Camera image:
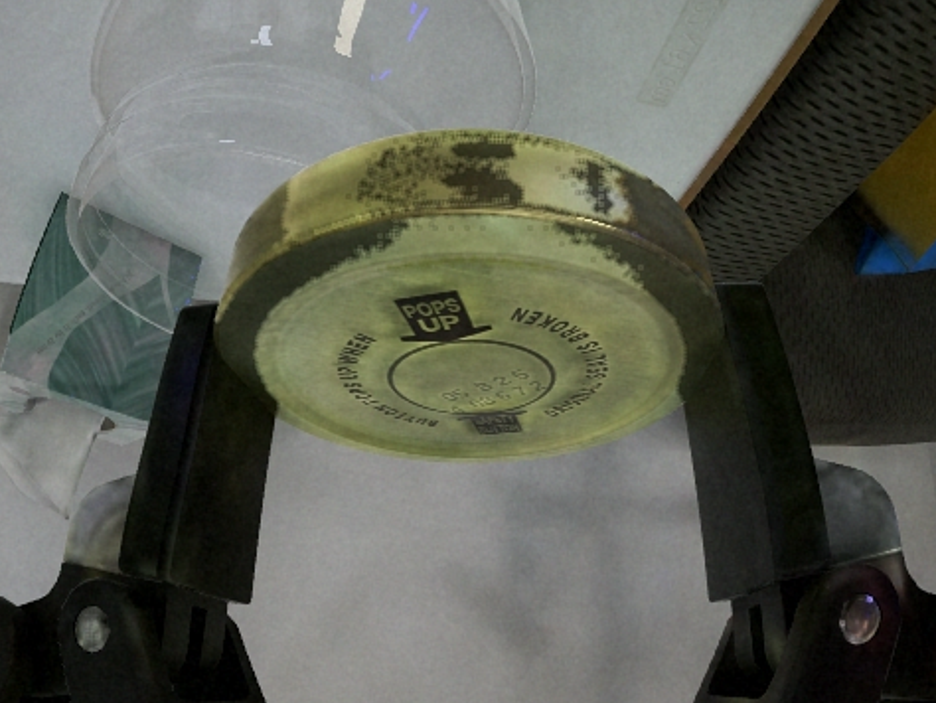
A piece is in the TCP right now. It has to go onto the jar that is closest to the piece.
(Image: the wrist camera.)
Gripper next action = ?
Tilt the piece's back end 6° away from the camera, pivoting on its leading end. Shift the piece 3.13 cm left and 0.69 cm away from the camera. Then slide it straight on.
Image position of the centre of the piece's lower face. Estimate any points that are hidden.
(469, 315)
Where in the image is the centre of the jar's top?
(253, 285)
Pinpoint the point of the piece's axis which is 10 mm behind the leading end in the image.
(469, 380)
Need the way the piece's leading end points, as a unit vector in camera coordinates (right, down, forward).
[0.02, -0.85, 0.53]
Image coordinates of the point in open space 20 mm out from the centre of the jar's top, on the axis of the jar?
(230, 414)
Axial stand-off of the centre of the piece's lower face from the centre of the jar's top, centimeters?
0.46 cm
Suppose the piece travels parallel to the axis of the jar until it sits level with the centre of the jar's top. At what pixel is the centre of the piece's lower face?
(469, 286)
